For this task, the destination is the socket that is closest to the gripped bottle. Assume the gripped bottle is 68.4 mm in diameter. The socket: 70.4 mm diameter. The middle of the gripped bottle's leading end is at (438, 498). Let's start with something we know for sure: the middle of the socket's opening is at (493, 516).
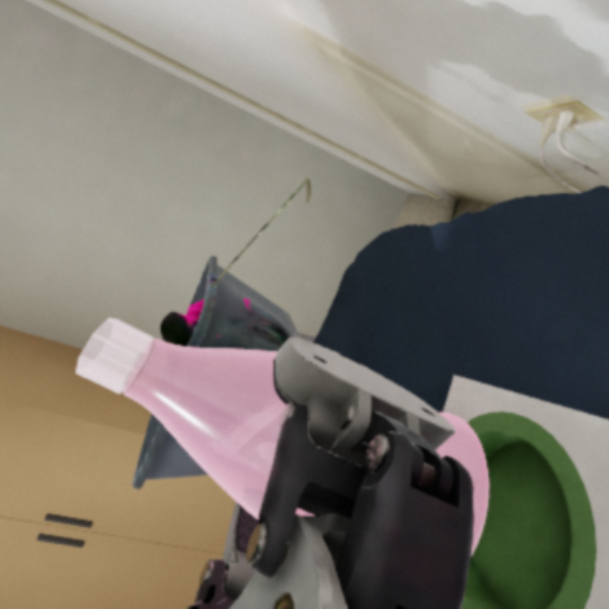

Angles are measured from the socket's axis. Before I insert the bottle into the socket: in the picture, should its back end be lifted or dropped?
Dropped
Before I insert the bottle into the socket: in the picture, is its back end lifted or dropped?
Lifted
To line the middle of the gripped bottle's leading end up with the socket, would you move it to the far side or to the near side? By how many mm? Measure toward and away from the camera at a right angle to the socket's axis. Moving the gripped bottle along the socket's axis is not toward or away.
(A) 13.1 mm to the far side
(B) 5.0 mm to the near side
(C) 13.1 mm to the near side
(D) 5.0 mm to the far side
B
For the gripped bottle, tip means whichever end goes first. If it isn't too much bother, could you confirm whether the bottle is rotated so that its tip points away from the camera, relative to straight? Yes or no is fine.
No
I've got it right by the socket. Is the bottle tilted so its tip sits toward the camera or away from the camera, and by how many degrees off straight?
Tip toward the camera, 7°
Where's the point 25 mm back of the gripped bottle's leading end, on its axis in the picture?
(387, 475)
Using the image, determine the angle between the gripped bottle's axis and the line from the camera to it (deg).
58
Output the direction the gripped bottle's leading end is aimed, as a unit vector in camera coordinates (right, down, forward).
[0.89, 0.44, 0.11]
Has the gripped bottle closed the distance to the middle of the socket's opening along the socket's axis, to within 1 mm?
no
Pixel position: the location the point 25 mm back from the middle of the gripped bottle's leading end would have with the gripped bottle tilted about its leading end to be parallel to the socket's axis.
(389, 484)
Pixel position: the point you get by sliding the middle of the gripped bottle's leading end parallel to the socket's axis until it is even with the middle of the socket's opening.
(485, 511)
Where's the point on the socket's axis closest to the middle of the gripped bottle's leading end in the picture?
(446, 502)
